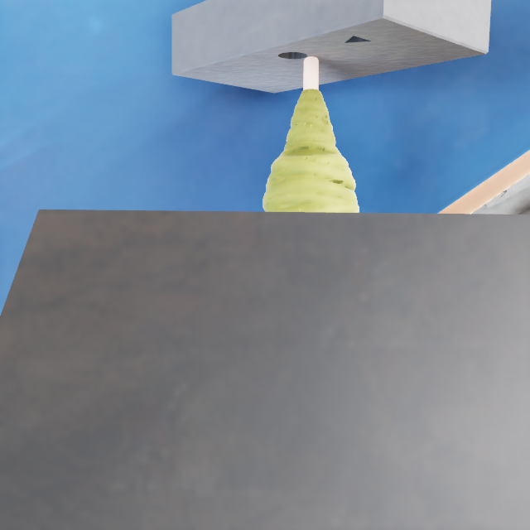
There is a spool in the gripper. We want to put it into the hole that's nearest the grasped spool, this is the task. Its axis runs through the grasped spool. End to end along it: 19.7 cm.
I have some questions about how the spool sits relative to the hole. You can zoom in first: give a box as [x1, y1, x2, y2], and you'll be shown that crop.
[240, 30, 390, 180]
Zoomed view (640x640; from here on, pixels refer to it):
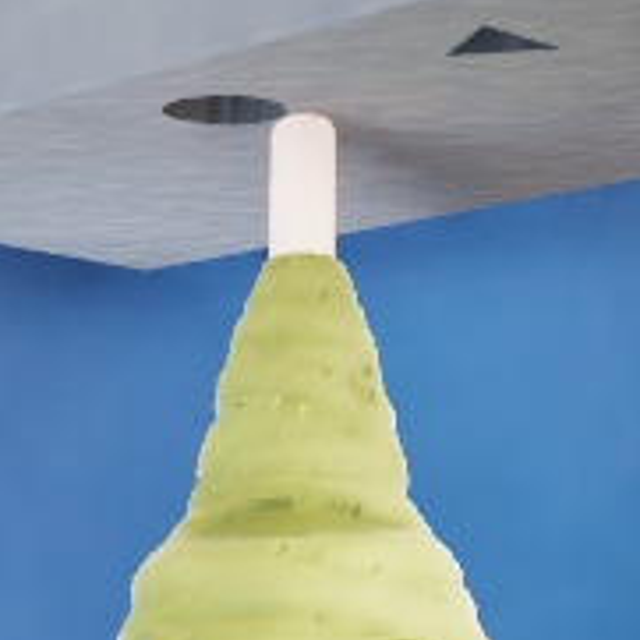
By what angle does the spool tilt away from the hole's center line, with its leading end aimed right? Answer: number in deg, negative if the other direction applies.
-1
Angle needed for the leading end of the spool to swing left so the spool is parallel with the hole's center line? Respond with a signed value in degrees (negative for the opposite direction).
-1
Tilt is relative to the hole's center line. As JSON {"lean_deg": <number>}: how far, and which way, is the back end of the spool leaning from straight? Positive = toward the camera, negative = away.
{"lean_deg": 10}
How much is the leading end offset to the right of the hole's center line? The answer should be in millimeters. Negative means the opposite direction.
5.3
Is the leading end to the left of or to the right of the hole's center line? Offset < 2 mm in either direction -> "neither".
Right
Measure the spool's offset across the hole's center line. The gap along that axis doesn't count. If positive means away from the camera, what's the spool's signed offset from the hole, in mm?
+1.7 mm
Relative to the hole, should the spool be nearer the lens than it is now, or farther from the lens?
Nearer
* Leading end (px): (303, 124)
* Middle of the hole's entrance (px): (224, 110)
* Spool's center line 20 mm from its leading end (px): (299, 412)
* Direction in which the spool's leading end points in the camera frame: [0.02, -1.00, 0.07]
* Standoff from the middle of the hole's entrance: 0.5 mm
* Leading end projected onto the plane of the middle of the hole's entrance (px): (303, 117)
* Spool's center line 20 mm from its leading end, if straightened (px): (295, 424)
